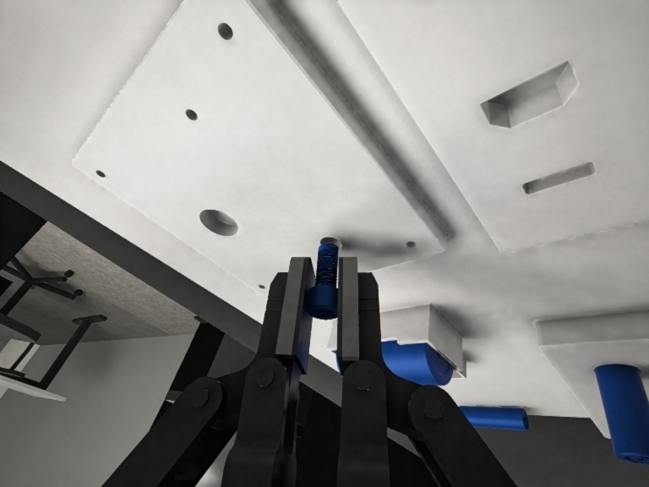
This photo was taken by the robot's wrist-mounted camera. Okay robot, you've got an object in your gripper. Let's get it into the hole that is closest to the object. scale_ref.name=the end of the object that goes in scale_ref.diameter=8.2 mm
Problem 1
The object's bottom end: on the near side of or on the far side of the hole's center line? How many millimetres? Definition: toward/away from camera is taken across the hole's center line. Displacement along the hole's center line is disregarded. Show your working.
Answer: Leading end at [328, 247], hole at [331, 244]
Gap along the axis ≈ 3.3 mm
Pushed straight in, it lands at [330, 241]
Its miss has a component of 2.5 px to the near side
Scale that way ≈ 1.45 px/mm
Offset = 2.5 / 1.45 = 1.7 mm
Answer: Near side, 1.7 mm
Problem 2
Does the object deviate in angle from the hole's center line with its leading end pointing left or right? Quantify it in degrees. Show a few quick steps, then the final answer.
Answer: Leading end at [328, 247]
20 mm back along its center line: [325, 291]
If it were straight, that would be at [316, 290]
The difference has a component of 8.7 px right
At about 2.7 px/mm, that's 8.7 / 2.7 = 3.2 mm
Its back end leans asin(3.2 / 20) = 9° that way, so its leading end points left
Answer: Left, 9 degrees
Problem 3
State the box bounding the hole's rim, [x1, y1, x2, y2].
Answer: [320, 237, 341, 250]
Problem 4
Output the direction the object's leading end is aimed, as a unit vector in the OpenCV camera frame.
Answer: [0.07, -0.81, 0.59]
